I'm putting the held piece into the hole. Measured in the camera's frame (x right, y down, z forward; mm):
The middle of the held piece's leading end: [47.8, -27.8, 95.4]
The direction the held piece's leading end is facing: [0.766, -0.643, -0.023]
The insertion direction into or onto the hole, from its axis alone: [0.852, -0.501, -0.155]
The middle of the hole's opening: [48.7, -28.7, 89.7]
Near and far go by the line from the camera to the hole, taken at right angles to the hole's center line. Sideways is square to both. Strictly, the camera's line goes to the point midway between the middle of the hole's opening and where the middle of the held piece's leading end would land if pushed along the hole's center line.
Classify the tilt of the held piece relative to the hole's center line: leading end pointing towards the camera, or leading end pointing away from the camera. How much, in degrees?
8° away
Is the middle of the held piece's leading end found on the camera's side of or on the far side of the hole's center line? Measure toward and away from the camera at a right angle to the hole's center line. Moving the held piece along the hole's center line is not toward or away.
Far side
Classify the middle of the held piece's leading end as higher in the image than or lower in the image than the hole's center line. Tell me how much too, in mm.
0 mm
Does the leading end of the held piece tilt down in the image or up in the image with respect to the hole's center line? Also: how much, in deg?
10° up
